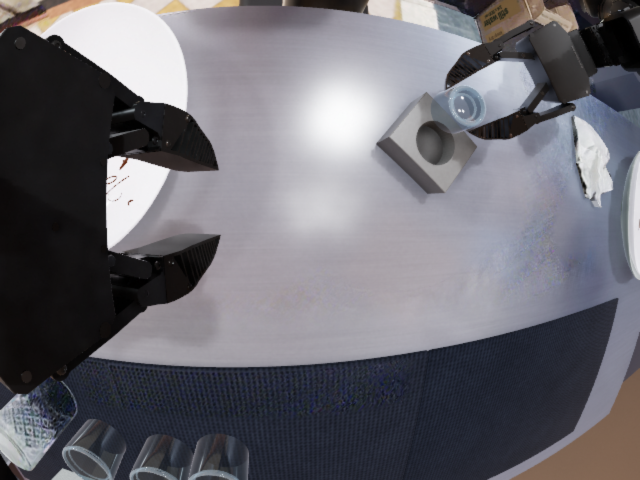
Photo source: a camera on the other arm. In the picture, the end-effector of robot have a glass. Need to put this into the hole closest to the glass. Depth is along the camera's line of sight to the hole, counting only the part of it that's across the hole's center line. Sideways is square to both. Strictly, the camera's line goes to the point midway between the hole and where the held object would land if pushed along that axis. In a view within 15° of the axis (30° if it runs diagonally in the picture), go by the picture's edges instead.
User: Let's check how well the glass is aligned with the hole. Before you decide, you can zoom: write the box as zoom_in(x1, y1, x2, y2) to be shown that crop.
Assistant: zoom_in(370, 30, 540, 200)
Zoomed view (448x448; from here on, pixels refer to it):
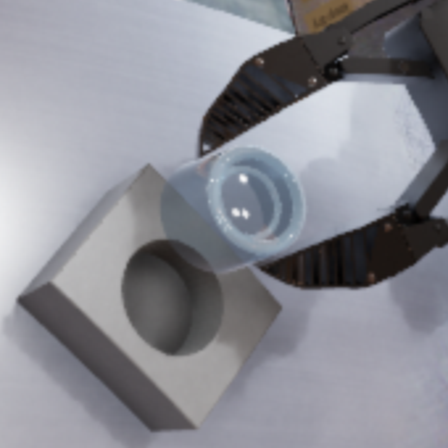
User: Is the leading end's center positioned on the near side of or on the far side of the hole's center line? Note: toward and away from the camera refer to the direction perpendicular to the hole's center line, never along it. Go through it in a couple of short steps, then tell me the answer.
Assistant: Leading end at (212, 215), hole at (174, 297)
Gap along the axis ≈ 11.7 mm
Pushed straight in, it lands at (198, 222)
Its miss has a component of 52.5 px to the far side
Scale that way ≈ 1.83 px/mm
Offset = 52.5 / 1.83 = 28.7 mm
Final answer: Far side
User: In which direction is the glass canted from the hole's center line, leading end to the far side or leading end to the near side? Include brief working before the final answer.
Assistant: Leading end at (212, 215)
30 mm back along its center line: (244, 203)
If it were straight, that would be at (252, 197)
The difference has a component of 9.3 px to the near side
At about 1.83 px/mm, that's 9.3 / 1.83 = 5.1 mm
Its tail end leans asin(5.1 / 30) = 10° that way, so its leading end points to the far side
Final answer: Far side
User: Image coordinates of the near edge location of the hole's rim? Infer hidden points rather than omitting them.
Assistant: (127, 317)
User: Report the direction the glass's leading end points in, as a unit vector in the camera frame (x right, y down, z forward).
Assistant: [-0.02, -0.23, 0.97]
